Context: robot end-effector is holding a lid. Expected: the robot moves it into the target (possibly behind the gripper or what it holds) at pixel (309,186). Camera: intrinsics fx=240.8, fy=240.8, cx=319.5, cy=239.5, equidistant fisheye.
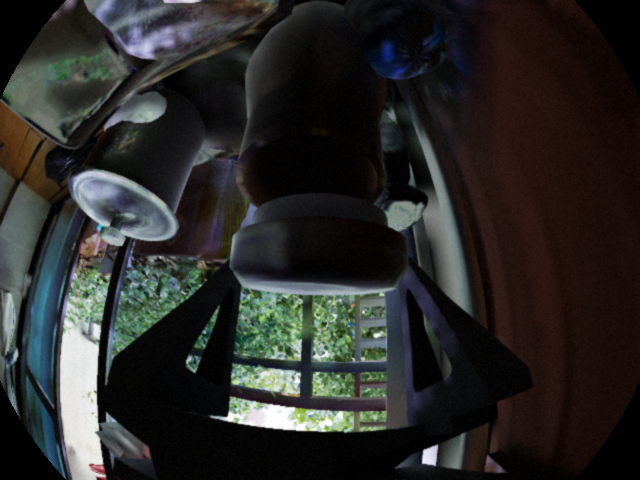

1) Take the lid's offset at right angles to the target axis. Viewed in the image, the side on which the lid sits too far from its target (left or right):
Right
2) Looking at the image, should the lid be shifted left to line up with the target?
Yes
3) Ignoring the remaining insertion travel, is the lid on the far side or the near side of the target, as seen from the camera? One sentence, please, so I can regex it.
It is on the far side.
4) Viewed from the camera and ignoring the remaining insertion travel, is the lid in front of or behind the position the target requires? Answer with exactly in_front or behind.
behind
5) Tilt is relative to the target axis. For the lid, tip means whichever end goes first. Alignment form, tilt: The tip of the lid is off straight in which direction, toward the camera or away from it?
The tip is off straight by 9° toward the camera.
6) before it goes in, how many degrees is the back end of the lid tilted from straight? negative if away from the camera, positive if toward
-9°
